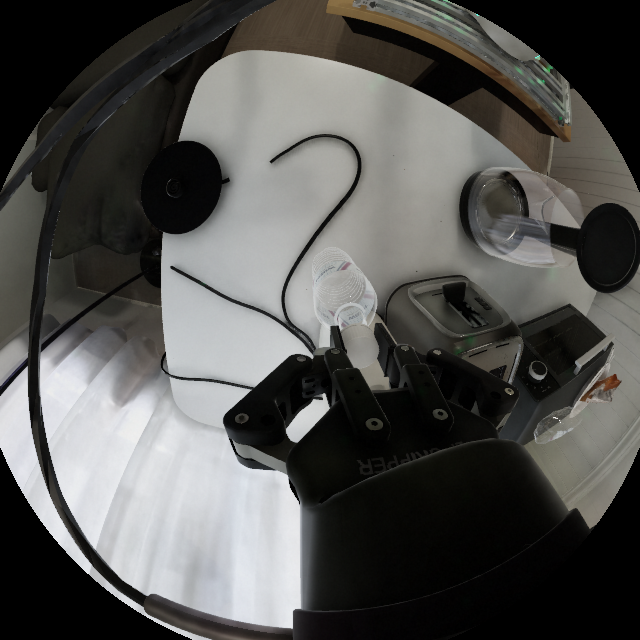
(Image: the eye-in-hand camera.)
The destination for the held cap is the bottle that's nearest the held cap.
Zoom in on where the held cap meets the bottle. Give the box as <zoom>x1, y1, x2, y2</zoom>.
<zoom>310, 270, 410, 370</zoom>
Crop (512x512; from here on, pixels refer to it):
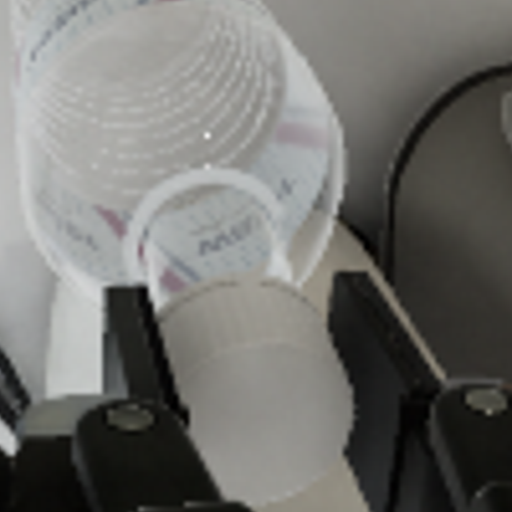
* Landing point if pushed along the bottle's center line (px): (212, 290)
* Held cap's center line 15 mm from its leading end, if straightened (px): (253, 417)
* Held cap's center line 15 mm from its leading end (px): (253, 416)
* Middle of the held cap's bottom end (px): (233, 356)
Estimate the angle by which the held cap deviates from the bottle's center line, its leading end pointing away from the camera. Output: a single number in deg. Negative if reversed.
0
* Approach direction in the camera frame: [-0.05, -0.47, 0.88]
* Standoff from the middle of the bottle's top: 19 mm
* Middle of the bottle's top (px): (224, 295)
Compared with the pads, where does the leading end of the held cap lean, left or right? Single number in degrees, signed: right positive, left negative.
0
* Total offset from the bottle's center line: 2 mm
